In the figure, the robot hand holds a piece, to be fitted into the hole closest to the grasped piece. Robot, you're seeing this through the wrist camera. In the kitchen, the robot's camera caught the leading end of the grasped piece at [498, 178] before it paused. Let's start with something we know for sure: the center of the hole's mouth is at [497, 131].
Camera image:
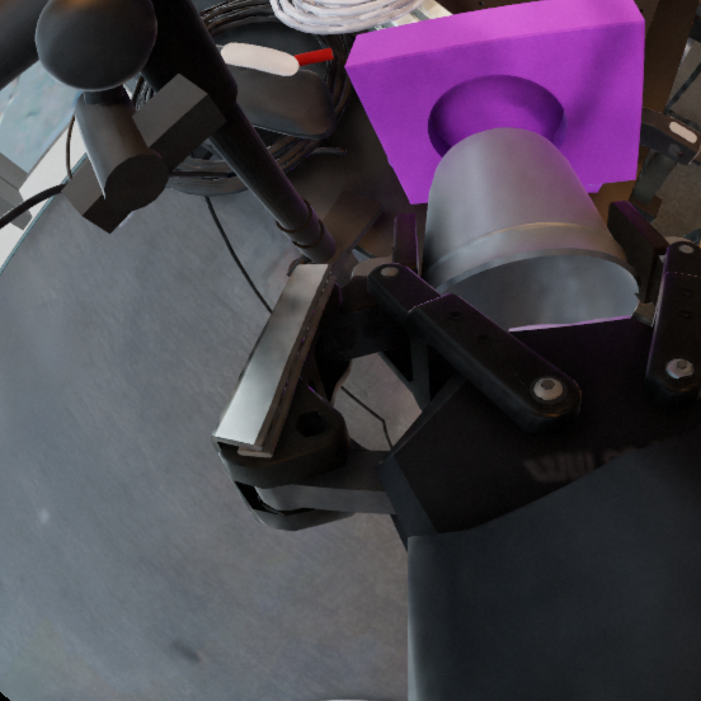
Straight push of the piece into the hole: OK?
Not yet. Swing the piece's rear end 8 deg left and 7 deg away from the camera, pivoting on its leading end. Shift the piece 3.0 mm toward the camera. Then push it straight in.

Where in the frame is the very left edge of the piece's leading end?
[434, 185]

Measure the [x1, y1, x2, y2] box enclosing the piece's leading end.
[433, 125, 562, 222]

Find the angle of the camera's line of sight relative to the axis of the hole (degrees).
43 deg

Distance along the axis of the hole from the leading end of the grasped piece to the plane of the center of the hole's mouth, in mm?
26.7 mm

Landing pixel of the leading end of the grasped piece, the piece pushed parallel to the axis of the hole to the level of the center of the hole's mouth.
[498, 135]

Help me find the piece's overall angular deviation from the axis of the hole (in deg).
11 deg
